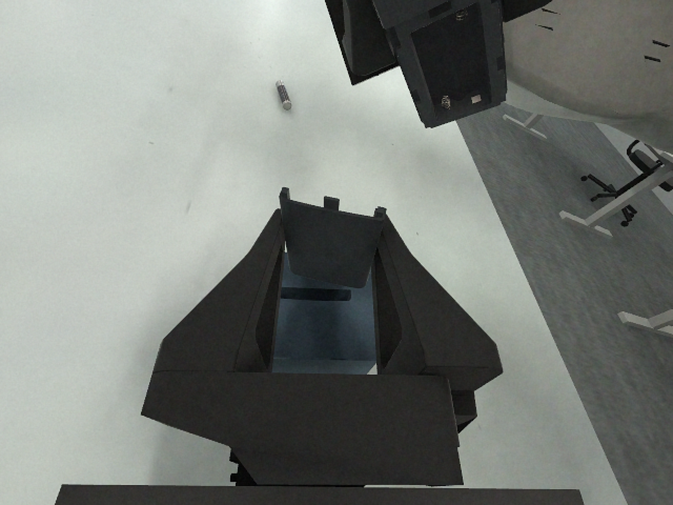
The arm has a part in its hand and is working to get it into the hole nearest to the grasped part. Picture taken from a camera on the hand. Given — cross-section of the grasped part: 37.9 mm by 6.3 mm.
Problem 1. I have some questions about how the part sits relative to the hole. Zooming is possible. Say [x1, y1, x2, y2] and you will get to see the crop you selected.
[230, 180, 390, 340]
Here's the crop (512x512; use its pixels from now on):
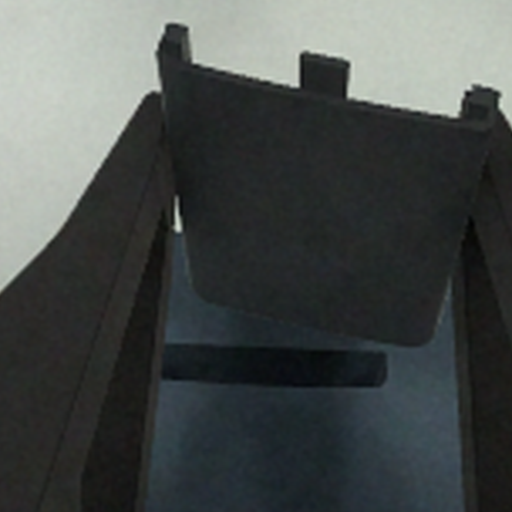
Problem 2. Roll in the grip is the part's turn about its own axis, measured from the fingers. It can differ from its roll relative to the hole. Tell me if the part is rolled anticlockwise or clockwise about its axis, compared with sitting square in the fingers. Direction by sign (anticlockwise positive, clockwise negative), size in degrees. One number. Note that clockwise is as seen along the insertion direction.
-12
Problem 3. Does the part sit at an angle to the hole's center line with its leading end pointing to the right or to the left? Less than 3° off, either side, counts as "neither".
Right
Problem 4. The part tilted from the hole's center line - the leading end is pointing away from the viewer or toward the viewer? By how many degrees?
Away, 2°
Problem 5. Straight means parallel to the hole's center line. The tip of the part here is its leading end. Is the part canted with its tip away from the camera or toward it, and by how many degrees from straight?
Tip away from the camera, 2°
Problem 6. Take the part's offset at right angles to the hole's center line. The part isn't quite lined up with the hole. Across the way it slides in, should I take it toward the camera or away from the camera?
toward
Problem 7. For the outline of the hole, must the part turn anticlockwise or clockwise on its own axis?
Anticlockwise
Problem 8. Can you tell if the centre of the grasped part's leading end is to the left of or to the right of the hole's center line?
Right
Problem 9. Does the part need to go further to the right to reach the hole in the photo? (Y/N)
N
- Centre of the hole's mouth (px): (270, 366)
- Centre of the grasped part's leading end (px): (312, 314)
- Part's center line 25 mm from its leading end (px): (317, 230)
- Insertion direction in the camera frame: [-0.13, 0.52, 0.84]
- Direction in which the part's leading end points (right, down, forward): [-0.05, 0.51, 0.86]
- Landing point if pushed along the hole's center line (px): (302, 357)
